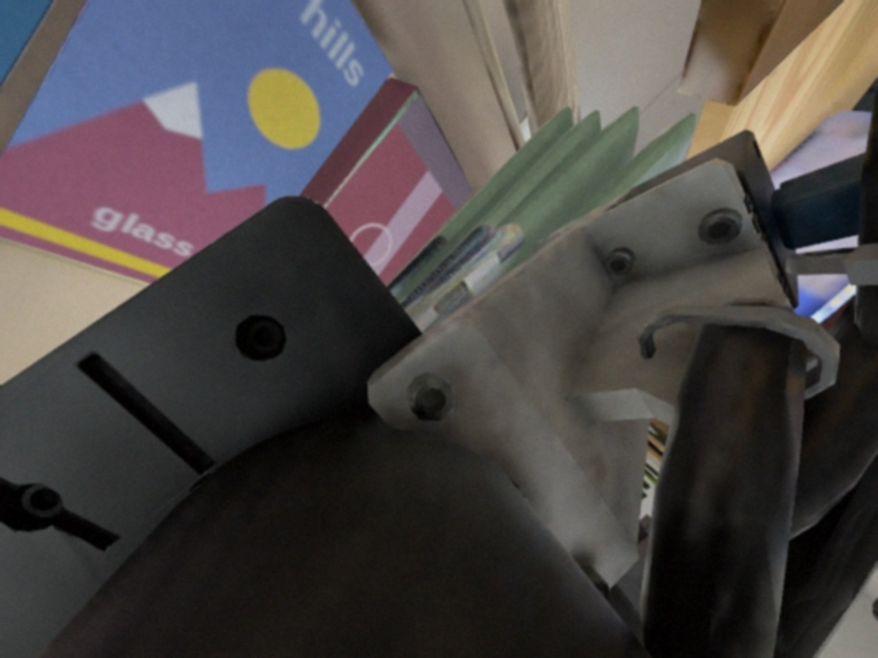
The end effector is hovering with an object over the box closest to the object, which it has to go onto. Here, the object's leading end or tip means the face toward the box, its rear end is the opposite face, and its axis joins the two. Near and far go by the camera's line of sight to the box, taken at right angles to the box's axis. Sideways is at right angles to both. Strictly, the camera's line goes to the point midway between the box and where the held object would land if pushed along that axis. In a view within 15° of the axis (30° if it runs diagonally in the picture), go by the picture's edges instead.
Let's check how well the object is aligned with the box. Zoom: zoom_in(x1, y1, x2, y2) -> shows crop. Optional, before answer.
zoom_in(70, 0, 610, 540)
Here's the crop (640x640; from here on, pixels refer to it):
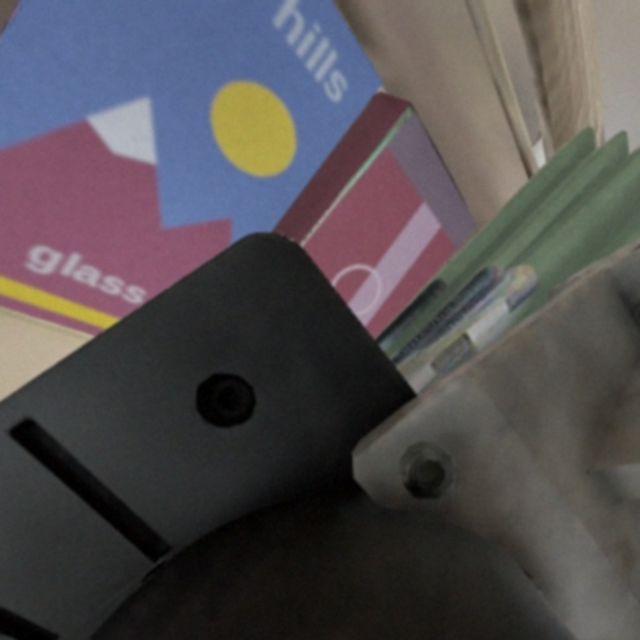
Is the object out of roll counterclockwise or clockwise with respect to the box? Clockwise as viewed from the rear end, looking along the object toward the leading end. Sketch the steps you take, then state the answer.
Across its leading end, its midline runs from (322, 468) to (579, 213)
Matched to the box, that would run from (333, 469) to (578, 200)
So it's rolled about 6° clockwise
Answer: Clockwise
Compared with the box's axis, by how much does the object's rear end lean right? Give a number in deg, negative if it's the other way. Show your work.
Leading end at (448, 343)
10 mm back along its center line: (460, 355)
If it were straight, that would be at (459, 355)
The difference has a component of 0.4 px right
At about 1.95 px/mm, that's 0.4 / 1.95 = 0.2 mm
Its rear end leans asin(0.2 / 10) = 1° that way, so its leading end points left
Answer: 1
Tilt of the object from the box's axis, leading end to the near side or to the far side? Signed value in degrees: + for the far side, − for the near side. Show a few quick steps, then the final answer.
If it were straight, the object would be seen about 54° from end-on
It's seen about 59° from end-on
Its rear end leans 59 - 54 = 5° to the far side, so its leading end points to the near side
Answer: -5
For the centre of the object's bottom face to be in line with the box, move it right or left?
Left
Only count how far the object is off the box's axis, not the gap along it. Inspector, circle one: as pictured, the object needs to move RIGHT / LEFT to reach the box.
Left
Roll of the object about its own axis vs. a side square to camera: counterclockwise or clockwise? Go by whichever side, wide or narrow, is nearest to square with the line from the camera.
Clockwise
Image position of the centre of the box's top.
(354, 287)
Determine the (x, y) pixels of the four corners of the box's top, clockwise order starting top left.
(411, 100), (479, 224), (317, 406), (196, 367)
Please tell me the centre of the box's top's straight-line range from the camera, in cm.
24.7 cm
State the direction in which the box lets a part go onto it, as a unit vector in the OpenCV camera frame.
[-0.57, -0.64, 0.52]
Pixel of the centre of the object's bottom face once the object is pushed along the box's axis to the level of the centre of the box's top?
(375, 272)
